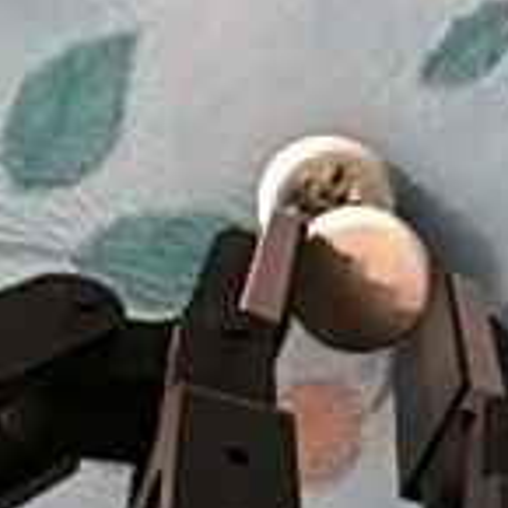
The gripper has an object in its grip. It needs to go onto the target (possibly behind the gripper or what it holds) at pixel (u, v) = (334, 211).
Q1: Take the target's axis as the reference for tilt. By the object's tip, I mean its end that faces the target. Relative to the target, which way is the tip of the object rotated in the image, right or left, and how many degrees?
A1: Right, 11 degrees
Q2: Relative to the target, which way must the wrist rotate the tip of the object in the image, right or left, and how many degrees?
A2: Left, 11 degrees
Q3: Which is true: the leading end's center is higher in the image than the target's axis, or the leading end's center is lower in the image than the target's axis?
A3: lower
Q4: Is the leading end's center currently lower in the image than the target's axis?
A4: yes
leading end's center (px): [356, 272]
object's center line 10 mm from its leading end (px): [359, 288]
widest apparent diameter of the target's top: 135 px
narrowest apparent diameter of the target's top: 127 px
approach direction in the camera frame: [-0.26, -0.17, 0.95]
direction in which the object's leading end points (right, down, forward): [-0.07, -0.17, 0.98]
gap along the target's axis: 4 mm
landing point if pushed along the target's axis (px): [350, 265]
